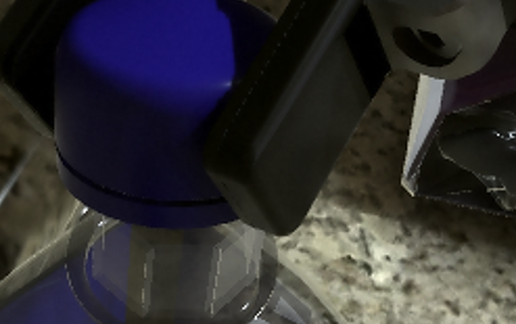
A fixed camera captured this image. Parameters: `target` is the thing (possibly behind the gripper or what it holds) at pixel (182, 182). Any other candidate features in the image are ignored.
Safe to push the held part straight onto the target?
No. Tilt the held part's tail end 3° to the right and 18° nearer to the camera, pivoting on its bottom. Shift the held part 1.3 mm to the right and 2.5 mm further from the camera. Then guide it straight on.
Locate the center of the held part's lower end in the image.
(174, 162)
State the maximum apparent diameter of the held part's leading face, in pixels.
232
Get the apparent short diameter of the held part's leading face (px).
125
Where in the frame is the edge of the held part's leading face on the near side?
(165, 229)
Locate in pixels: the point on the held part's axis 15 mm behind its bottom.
(177, 63)
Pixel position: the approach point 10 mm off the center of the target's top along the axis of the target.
(187, 136)
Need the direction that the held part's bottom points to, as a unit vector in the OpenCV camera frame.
[-0.11, 0.83, 0.54]
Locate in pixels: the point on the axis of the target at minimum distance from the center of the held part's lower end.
(185, 149)
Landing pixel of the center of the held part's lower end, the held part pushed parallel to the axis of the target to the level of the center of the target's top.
(171, 195)
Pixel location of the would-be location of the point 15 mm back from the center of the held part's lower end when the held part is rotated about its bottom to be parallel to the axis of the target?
(182, 87)
